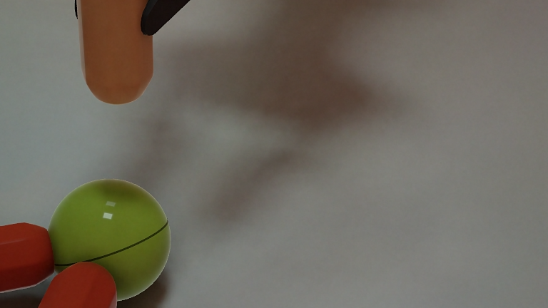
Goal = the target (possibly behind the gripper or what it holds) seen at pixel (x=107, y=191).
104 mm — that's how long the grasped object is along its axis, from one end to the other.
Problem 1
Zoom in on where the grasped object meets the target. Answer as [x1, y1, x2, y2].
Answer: [50, 40, 260, 250]
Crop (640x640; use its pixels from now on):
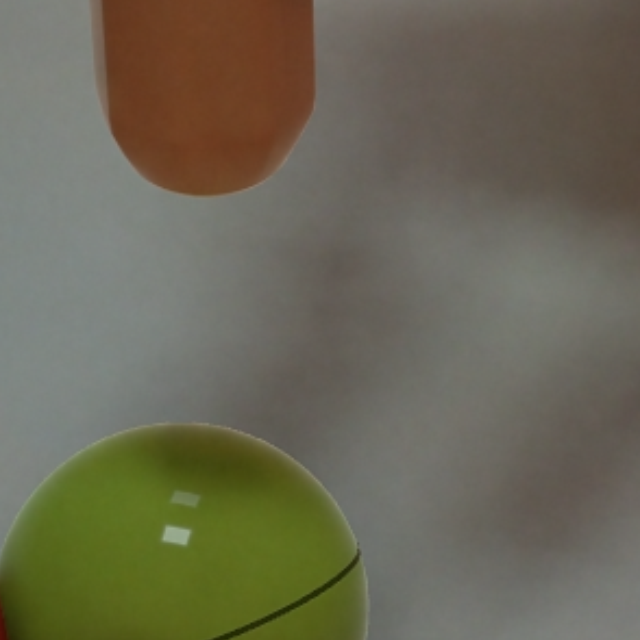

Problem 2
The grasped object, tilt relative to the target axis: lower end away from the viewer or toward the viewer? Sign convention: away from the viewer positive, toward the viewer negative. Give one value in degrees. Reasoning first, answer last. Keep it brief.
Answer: Lower end at (221,412)
30 mm back along its center line: (208,125)
If it were straight, that would be at (214,128)
The difference has a component of 3.4 px away from the viewer
At about 6.29 px/mm, that's 3.4 / 6.29 = 0.5 mm
Its top leans asin(0.5 / 30) = 1° that way, so its lower end points toward the viewer
So: -1

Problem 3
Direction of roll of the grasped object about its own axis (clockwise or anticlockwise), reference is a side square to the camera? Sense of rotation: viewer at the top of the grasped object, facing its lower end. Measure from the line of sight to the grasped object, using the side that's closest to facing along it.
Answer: anticlockwise

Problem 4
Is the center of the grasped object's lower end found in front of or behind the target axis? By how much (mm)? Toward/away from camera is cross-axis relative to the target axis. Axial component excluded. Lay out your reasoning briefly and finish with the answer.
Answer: Lower end at (221,412), target at (176,460)
Gap along the axis ≈ 5.1 mm
Pushed straight on, it lands at (222,457)
Its miss has a component of 1.5 px away from the viewer
Scale that way ≈ 6.7 px/mm
Offset = 1.5 / 6.7 = 0.2 mm
So: behind, 0.2 mm
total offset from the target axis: 4.1 mm
